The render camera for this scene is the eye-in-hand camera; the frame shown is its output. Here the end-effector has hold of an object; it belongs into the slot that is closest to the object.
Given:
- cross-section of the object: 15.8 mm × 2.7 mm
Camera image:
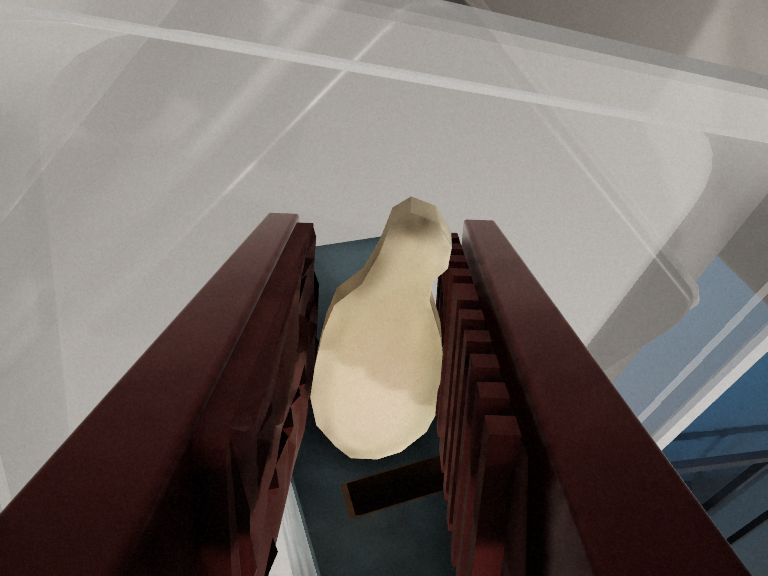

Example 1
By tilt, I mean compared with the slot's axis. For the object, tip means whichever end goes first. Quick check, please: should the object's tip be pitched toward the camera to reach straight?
No
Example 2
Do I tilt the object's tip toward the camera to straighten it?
No.
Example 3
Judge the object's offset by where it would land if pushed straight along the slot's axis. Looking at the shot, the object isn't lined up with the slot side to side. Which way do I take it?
Right
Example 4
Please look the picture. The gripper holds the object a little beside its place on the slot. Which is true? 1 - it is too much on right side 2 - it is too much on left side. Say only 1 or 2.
2
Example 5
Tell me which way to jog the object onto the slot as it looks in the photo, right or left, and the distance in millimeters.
Right, 6.7 millimeters
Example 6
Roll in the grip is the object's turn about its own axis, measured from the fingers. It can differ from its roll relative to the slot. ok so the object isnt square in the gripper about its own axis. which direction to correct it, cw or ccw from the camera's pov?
cw
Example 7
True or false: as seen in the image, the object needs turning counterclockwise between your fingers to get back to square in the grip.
False
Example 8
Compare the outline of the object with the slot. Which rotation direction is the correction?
Counterclockwise
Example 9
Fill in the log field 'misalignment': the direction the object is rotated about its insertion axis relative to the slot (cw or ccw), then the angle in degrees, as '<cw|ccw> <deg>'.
cw 18.1
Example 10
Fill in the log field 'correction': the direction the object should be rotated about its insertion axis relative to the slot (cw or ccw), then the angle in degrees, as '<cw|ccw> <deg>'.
ccw 18.1
